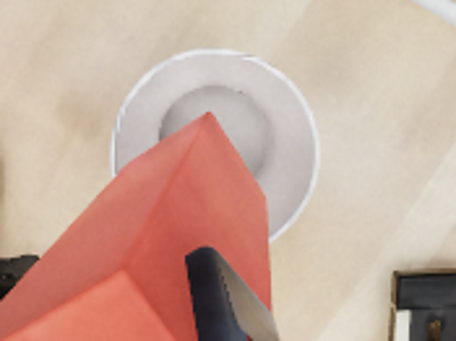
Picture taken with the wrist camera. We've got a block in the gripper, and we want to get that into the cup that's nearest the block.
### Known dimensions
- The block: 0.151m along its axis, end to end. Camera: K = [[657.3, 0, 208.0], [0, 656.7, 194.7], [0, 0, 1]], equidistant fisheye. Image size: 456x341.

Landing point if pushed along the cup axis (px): (197, 175)
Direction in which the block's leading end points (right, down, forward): [0.07, -0.25, 0.97]
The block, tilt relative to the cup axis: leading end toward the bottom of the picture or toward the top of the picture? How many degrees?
Up, 7 degrees
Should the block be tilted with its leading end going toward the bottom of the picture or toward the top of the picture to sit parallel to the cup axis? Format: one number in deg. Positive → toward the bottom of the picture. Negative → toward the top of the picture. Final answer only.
7
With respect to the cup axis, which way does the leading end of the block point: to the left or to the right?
Right
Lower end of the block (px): (196, 180)
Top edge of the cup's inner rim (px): (214, 53)
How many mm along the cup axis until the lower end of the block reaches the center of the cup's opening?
Can't tell exactly when looking along the axis: roughly 12 to 37 mm. A look from the side would settle it.
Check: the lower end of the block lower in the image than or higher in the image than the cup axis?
Lower
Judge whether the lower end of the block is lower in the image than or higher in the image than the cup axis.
Lower
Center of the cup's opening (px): (214, 155)
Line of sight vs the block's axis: 14 degrees
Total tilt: 8 degrees
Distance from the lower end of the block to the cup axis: 9.9 mm
